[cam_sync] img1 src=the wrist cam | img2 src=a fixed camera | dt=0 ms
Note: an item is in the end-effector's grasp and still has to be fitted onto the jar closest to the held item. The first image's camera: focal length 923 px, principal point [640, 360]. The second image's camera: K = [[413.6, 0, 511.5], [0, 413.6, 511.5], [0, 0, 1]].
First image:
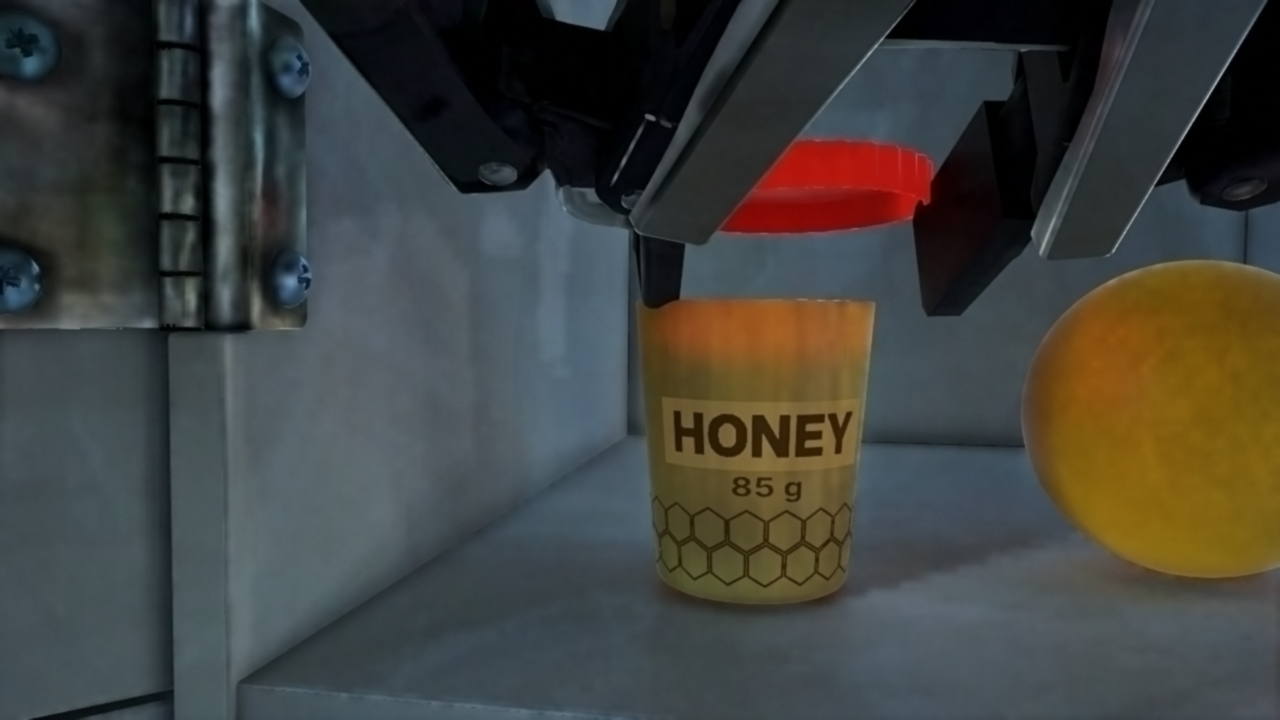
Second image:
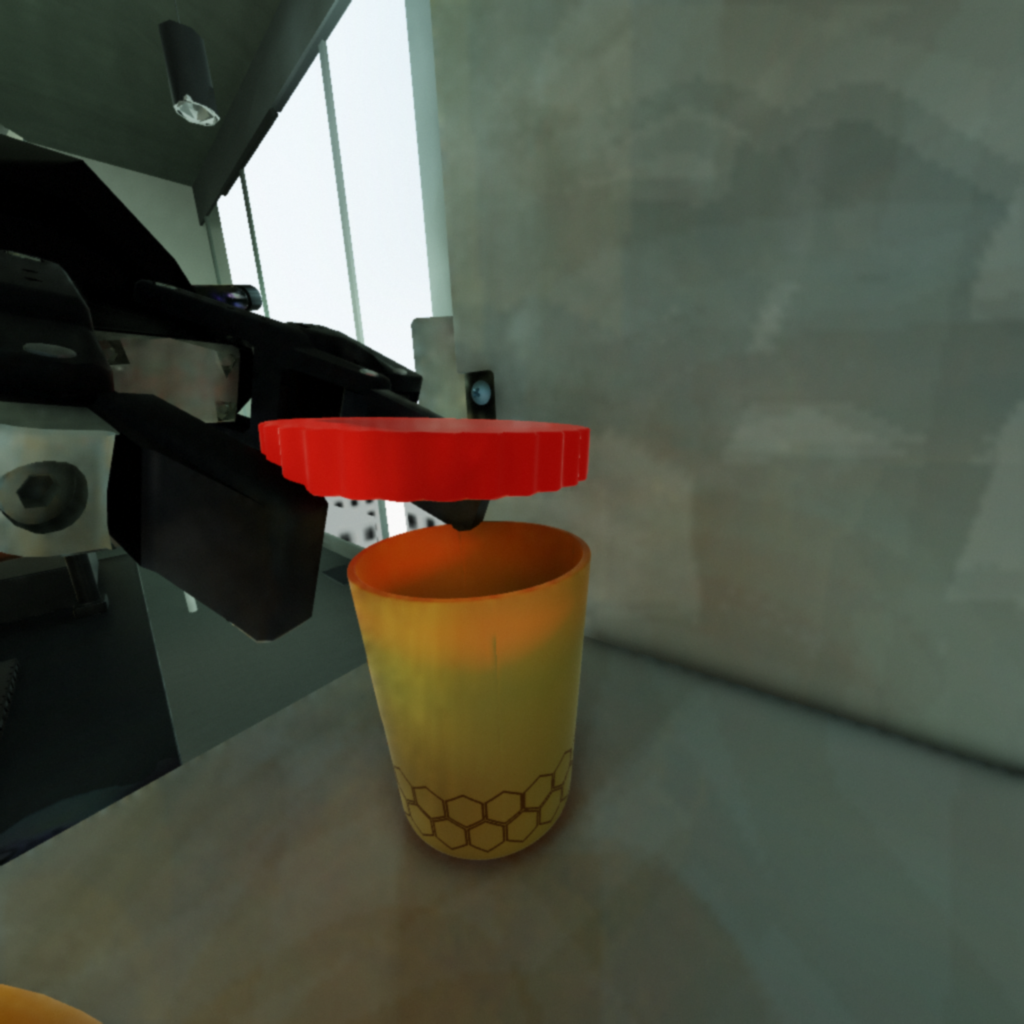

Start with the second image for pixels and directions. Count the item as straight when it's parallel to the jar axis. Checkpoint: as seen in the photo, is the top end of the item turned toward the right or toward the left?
right
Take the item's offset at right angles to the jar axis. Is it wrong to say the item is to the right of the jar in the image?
Yes
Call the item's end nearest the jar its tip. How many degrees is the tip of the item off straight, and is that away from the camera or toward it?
2°, away from the camera
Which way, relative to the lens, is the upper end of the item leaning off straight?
Toward the lens
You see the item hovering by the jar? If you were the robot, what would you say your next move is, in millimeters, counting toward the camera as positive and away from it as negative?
-5.4 mm
